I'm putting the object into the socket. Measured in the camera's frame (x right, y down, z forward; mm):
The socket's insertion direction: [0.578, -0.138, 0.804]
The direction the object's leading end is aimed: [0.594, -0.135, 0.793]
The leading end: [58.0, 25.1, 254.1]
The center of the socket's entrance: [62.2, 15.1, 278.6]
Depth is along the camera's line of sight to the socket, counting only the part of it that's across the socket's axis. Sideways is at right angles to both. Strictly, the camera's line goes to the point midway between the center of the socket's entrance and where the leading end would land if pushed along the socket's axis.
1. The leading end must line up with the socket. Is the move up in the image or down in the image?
Up
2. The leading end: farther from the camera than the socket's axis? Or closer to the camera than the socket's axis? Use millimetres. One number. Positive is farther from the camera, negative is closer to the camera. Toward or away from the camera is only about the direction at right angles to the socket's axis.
-7
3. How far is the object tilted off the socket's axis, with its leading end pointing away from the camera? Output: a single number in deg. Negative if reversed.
-1
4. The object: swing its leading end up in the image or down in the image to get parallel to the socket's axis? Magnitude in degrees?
Up, 1°
